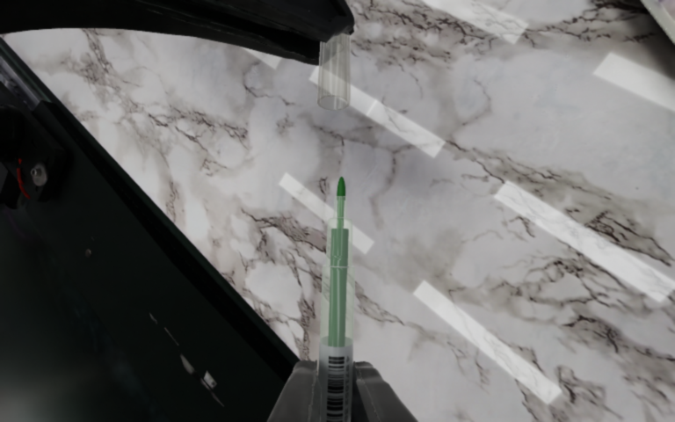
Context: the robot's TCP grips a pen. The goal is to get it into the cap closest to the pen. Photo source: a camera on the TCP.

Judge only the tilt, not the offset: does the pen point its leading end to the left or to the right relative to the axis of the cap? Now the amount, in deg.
0°

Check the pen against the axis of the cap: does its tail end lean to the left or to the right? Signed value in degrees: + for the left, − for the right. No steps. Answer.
0

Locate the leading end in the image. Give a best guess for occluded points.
(341, 176)

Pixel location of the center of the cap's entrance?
(333, 103)

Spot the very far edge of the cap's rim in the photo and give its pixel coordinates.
(333, 109)

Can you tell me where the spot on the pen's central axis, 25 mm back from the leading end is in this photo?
(339, 259)

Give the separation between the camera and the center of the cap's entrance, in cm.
9.8 cm

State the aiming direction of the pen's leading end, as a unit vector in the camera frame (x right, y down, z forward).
[0.03, -0.99, 0.10]

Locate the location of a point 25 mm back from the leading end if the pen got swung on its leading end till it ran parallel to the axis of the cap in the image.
(339, 259)

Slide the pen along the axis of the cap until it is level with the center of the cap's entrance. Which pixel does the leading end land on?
(343, 103)
